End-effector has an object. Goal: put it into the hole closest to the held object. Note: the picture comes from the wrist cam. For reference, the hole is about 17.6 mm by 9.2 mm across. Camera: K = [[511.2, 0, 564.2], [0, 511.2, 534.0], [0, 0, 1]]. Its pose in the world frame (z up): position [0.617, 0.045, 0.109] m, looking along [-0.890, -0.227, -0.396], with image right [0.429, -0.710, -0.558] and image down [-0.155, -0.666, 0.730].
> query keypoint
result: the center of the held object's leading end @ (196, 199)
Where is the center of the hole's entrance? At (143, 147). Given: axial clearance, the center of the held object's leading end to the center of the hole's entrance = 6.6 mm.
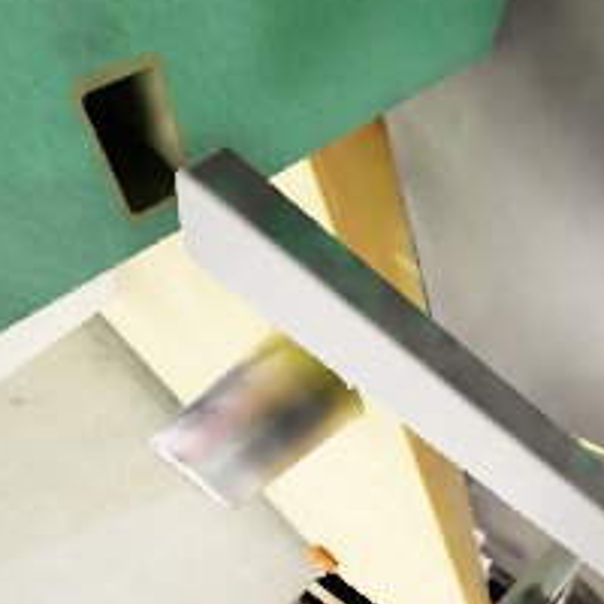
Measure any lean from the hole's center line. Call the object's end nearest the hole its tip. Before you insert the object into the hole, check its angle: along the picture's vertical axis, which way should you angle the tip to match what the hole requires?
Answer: Up

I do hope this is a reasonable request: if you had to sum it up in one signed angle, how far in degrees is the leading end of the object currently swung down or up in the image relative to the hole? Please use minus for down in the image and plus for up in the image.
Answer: -5°

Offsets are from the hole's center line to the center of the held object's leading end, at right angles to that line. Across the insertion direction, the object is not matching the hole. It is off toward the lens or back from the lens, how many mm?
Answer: Back from the lens, 1.6 mm.

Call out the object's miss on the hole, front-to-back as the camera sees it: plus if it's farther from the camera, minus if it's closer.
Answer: +1.6 mm

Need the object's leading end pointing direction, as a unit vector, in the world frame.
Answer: [0.02, 0.99, 0.11]

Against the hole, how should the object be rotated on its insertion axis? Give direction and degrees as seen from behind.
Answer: Anticlockwise 6°

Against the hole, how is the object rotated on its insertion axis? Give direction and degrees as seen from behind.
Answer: Clockwise 6°

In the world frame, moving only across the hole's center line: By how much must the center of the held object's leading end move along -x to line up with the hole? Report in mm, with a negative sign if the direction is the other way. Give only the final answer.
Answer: -1.6

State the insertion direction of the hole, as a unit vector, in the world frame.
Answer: [0.00, 1.00, 0.00]

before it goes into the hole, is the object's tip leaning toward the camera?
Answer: yes

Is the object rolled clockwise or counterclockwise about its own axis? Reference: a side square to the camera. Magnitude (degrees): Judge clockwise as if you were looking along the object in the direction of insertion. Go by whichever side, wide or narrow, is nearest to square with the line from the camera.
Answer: Clockwise, 32°

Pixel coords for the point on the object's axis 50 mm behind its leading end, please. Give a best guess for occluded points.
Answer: (506, 447)

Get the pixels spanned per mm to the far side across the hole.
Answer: 7.1

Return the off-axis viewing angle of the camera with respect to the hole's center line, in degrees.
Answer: 55°

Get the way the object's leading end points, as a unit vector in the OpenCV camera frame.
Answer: [-0.76, -0.59, -0.28]

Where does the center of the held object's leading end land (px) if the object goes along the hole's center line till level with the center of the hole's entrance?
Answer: (150, 156)
